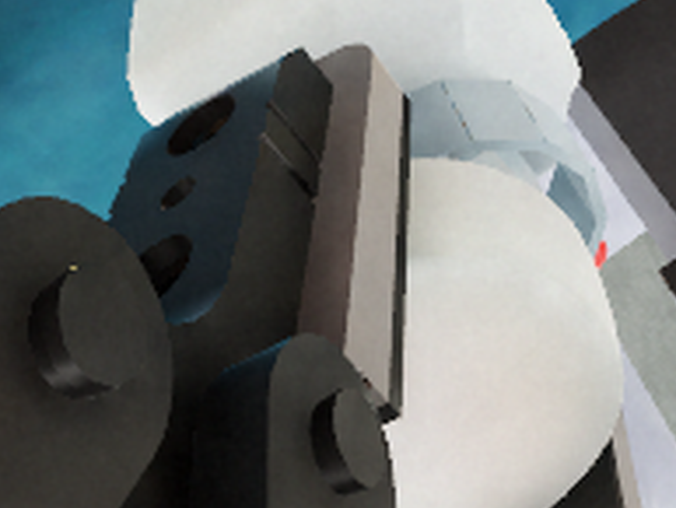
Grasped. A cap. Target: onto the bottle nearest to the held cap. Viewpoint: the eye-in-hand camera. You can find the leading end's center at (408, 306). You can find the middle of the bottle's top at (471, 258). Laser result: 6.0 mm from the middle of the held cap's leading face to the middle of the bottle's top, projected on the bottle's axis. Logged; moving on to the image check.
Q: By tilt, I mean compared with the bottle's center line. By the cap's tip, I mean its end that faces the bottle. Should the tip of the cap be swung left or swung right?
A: It should be swung left.
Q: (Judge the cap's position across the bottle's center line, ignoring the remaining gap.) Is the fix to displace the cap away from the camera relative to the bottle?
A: Yes
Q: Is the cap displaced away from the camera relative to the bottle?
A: No
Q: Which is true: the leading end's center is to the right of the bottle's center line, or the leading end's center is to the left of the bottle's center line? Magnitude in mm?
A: left, 7.8 mm
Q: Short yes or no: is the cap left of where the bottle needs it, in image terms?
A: Yes
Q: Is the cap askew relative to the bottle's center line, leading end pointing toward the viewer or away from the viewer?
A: away
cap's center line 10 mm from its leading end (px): (420, 384)
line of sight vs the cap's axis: 42°
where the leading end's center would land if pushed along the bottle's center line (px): (392, 262)
